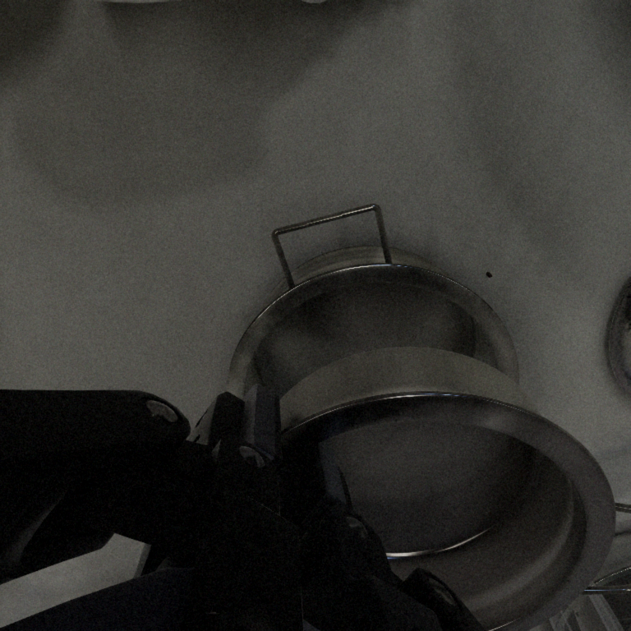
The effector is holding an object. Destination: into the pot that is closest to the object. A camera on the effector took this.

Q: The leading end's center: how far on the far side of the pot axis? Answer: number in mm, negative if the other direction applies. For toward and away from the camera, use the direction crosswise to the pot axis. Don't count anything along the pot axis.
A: 4.3

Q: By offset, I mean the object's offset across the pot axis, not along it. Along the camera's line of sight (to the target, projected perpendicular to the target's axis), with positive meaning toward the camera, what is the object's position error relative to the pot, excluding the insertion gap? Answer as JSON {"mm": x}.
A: {"mm": -4.3}

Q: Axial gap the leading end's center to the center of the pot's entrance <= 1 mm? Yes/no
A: no

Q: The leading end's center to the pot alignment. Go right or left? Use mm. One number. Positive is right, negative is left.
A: -4.2

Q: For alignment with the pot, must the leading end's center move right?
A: no
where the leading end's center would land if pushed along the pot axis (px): (387, 407)
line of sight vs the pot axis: 37°
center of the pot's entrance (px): (372, 399)
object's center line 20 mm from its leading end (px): (406, 517)
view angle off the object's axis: 45°

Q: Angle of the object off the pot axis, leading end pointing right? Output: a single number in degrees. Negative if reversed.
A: 3

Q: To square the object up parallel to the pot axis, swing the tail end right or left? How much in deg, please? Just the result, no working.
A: right, 3°
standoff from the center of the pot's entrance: 26.7 mm
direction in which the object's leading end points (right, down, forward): [0.02, -0.50, 0.86]
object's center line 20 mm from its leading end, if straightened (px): (410, 514)

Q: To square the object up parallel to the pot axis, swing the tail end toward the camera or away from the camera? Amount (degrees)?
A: toward, 2°

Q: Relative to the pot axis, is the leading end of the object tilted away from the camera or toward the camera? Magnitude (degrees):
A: toward, 2°
